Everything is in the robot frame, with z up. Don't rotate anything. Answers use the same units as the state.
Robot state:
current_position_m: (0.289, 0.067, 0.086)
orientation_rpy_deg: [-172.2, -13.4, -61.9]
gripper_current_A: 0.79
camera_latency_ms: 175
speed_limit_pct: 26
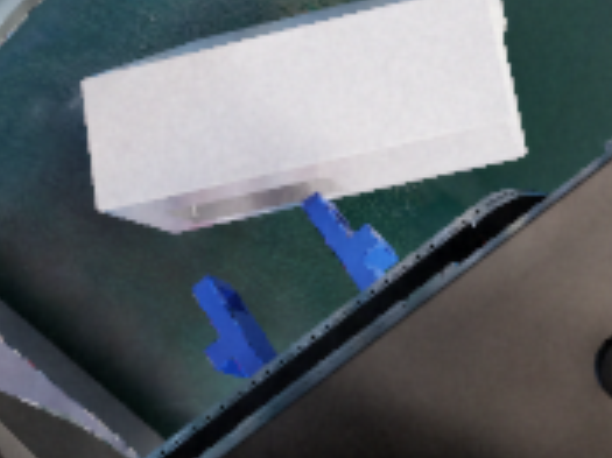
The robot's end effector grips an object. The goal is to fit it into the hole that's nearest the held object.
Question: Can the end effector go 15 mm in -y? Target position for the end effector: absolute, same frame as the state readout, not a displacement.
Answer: (0.289, 0.052, 0.086)
